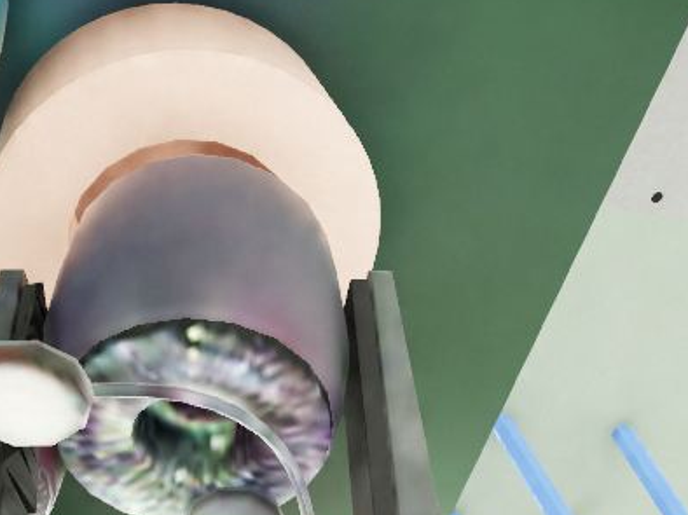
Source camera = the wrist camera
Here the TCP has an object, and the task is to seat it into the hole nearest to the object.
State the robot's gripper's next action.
Tilt the object's rear end 8° right and 3° towards the camera, pivoting on its leading end. Move the object 3 mm left and 9 mm away from the camera. Then push it straight in.
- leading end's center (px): (200, 260)
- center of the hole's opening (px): (185, 248)
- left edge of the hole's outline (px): (69, 271)
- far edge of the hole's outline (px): (204, 341)
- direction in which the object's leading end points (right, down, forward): [0.01, -0.57, 0.82]
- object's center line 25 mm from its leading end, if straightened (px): (216, 334)
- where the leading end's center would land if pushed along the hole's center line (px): (190, 211)
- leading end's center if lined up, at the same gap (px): (195, 301)
